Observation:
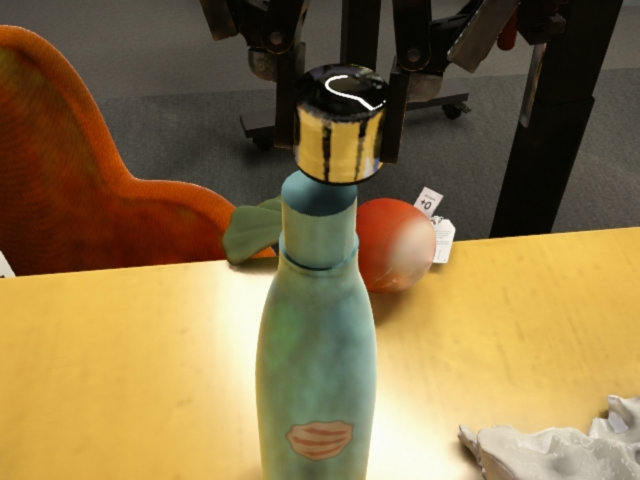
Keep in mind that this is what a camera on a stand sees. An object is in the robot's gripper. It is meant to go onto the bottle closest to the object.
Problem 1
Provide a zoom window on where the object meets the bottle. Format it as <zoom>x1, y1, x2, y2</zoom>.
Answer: <zoom>210, 50, 430, 270</zoom>
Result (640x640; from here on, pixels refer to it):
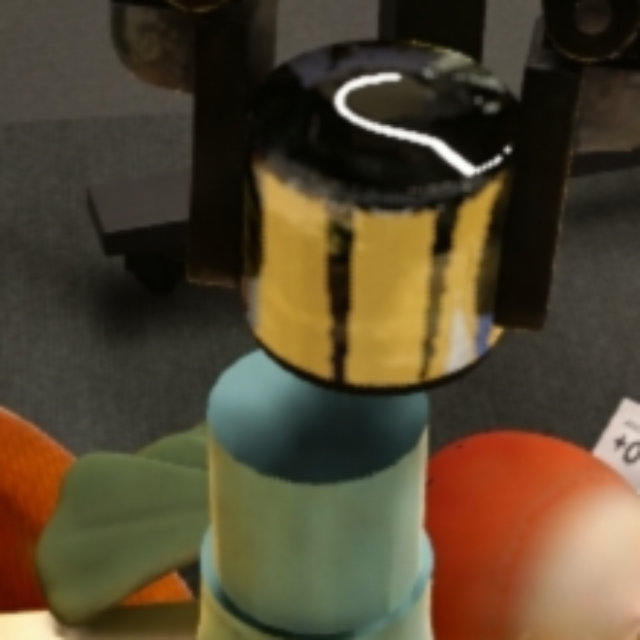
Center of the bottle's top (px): (318, 407)
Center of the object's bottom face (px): (374, 312)
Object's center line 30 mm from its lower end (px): (382, 134)
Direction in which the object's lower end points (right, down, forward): [-0.02, 0.70, 0.71]
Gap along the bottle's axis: 14.2 mm
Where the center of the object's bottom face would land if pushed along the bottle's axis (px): (371, 387)
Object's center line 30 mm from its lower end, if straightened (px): (381, 134)
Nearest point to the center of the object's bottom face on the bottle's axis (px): (319, 331)
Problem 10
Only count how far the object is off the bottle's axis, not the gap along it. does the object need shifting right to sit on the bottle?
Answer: no
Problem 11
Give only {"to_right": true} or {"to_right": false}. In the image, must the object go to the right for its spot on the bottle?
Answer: {"to_right": false}
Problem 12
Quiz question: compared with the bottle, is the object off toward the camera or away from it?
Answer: Away from it
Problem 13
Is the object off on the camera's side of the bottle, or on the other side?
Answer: the other side
